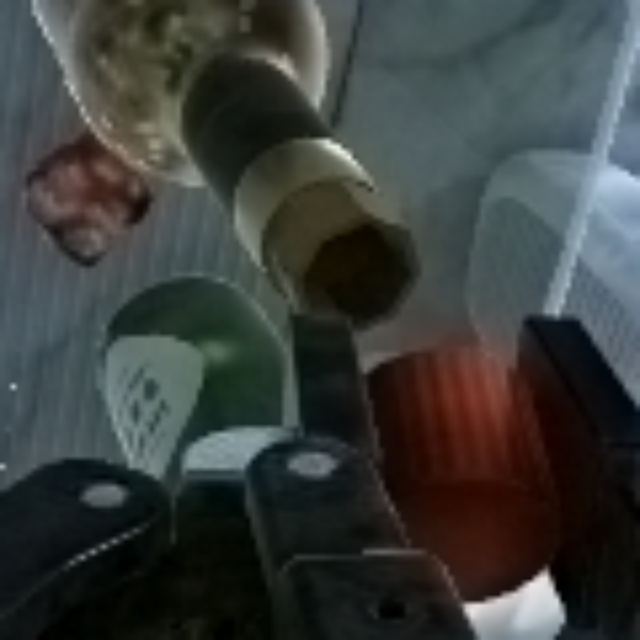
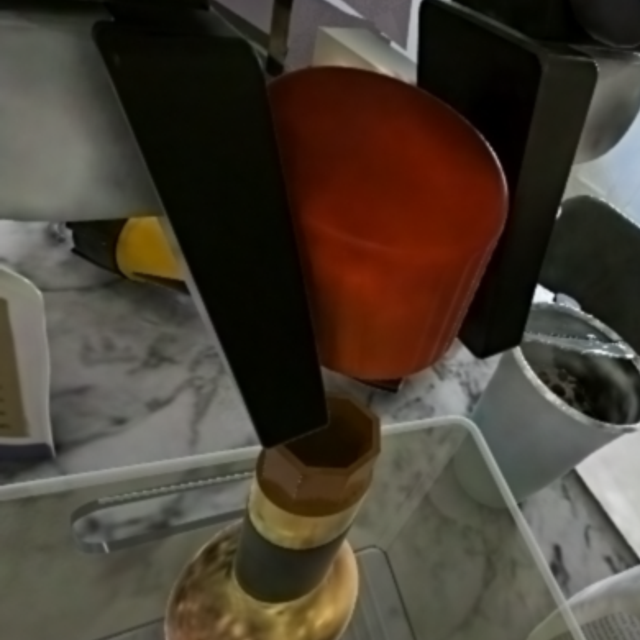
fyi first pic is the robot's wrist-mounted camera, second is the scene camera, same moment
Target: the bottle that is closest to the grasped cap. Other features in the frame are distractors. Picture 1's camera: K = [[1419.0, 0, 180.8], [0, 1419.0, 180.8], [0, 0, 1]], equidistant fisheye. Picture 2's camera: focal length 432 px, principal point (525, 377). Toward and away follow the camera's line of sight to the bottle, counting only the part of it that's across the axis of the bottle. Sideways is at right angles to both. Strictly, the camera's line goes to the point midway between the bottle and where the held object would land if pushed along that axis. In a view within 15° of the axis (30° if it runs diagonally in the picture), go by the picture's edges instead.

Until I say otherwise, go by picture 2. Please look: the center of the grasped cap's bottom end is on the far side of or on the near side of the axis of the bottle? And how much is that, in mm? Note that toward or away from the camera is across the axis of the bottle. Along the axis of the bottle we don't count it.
2 mm to the near side

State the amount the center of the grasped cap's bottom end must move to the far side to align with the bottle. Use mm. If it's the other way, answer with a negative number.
2

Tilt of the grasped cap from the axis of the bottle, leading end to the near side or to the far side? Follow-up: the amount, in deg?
18 degrees to the far side

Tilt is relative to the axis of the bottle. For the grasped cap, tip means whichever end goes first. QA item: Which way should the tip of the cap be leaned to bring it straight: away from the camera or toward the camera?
The tip should be leaned 18° toward the camera.

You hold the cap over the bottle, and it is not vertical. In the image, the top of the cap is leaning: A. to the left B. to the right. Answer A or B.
A

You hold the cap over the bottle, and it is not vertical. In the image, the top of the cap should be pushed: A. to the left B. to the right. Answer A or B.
B
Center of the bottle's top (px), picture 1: (356, 277)
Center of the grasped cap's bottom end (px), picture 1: (435, 415)
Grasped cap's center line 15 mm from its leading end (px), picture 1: (453, 514)
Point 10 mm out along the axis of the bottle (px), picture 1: (382, 314)
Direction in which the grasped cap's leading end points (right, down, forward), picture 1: [0.00, -0.61, 0.79]
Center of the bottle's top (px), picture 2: (329, 430)
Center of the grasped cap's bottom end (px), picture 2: (370, 298)
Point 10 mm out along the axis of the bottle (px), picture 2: (341, 396)
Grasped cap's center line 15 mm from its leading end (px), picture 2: (391, 216)
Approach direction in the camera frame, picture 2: [-0.48, 0.63, 0.61]
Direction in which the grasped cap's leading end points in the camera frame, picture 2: [-0.43, 0.40, 0.81]
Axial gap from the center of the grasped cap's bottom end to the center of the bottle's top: 32 mm
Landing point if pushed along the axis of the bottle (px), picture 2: (323, 436)
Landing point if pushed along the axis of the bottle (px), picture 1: (346, 283)

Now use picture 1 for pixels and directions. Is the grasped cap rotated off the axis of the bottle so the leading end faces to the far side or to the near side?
Near side
